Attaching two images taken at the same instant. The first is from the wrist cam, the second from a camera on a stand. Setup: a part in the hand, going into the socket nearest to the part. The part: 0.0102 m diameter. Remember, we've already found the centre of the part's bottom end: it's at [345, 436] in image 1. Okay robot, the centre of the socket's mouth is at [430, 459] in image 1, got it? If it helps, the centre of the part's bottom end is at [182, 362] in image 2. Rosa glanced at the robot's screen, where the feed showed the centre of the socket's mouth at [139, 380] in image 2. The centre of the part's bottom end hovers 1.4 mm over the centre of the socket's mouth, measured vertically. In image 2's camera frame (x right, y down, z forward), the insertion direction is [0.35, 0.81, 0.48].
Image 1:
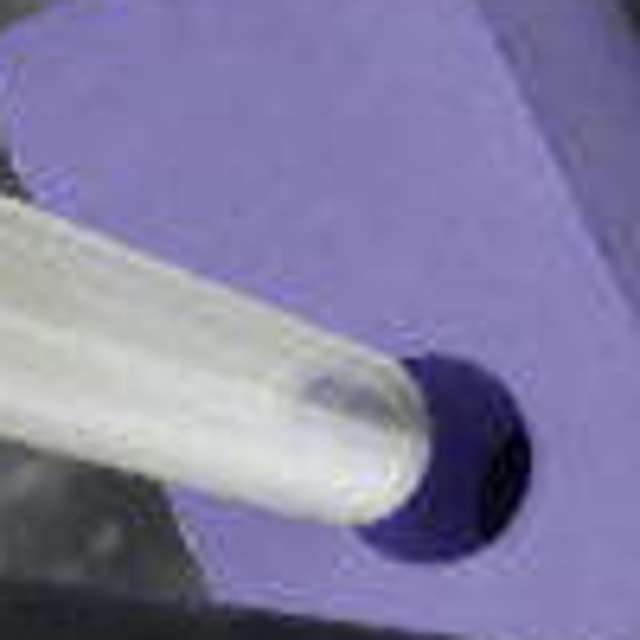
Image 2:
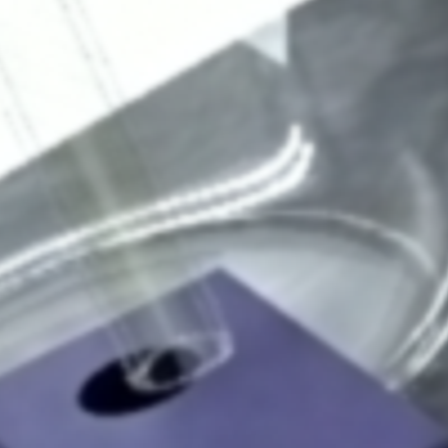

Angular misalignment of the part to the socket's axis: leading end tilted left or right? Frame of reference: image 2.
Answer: right
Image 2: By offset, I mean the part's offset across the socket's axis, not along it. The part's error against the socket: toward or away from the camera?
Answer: Toward
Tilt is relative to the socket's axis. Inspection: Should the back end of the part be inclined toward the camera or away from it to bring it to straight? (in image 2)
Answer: The back end should be inclined 3° toward the camera.
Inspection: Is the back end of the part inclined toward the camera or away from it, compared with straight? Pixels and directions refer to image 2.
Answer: The back end is inclined 3° away from the camera.
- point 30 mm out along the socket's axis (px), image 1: [243, 394]
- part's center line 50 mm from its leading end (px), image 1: [92, 350]
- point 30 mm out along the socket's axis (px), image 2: [40, 97]
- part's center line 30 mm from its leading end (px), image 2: [53, 81]
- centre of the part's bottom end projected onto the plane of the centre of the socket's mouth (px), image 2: [187, 375]
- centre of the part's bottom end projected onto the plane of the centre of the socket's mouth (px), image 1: [353, 439]
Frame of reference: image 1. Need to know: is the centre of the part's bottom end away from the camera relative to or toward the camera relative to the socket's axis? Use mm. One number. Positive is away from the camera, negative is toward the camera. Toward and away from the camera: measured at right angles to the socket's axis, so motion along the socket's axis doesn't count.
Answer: 4.9
